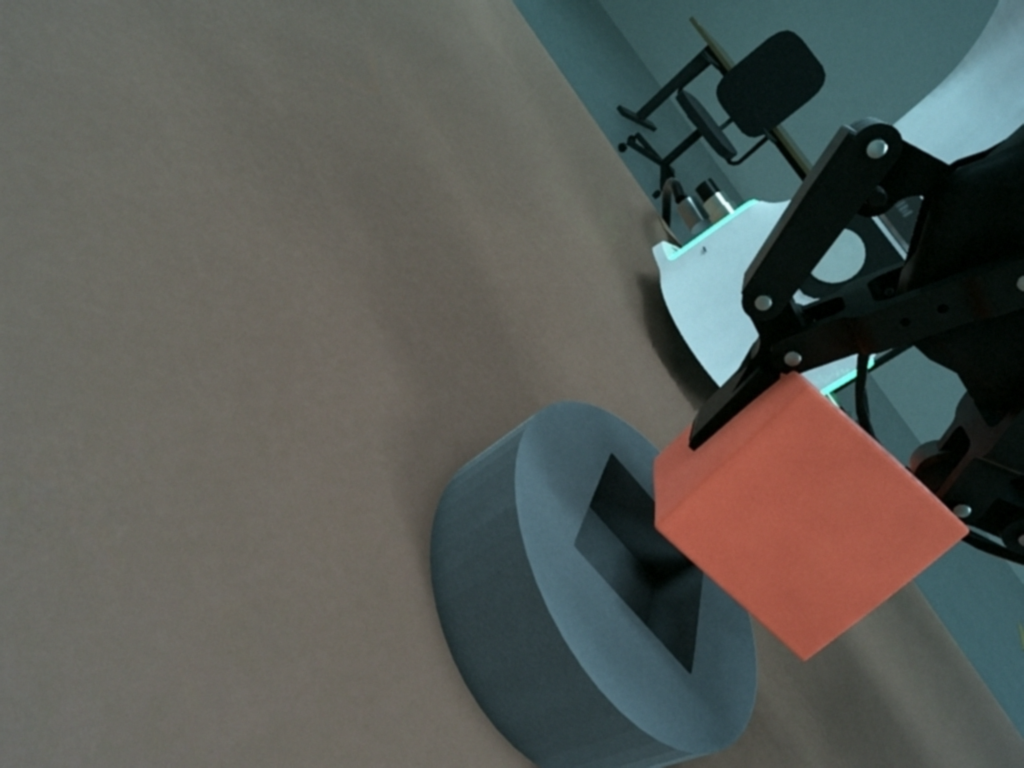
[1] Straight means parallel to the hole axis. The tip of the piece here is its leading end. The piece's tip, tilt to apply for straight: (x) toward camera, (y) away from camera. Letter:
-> y
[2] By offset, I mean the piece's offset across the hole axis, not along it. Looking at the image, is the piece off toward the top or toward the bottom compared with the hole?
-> It's off toward the bottom of the image.
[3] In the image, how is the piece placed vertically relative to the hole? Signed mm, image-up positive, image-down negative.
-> -9.0 mm
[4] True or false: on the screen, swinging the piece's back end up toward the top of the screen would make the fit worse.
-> True
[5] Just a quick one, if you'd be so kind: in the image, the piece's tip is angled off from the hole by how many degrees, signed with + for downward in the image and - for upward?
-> +14.1°
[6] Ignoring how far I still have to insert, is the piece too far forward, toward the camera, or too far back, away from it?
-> It's too far forward.
